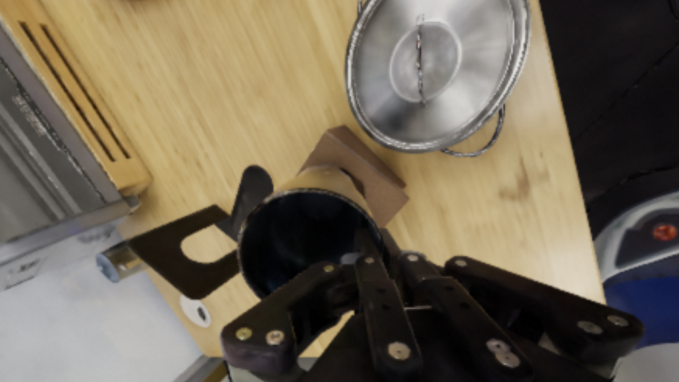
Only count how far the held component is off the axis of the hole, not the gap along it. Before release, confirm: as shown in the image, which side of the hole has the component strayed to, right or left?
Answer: Left
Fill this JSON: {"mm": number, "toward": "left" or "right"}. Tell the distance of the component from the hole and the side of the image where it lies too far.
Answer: {"mm": 10.1, "toward": "left"}
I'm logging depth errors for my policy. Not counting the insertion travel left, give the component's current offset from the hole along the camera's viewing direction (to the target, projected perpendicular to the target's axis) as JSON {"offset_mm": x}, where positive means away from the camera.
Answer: {"offset_mm": -7.4}
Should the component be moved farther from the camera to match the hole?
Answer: Yes
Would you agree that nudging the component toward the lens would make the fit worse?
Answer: Yes
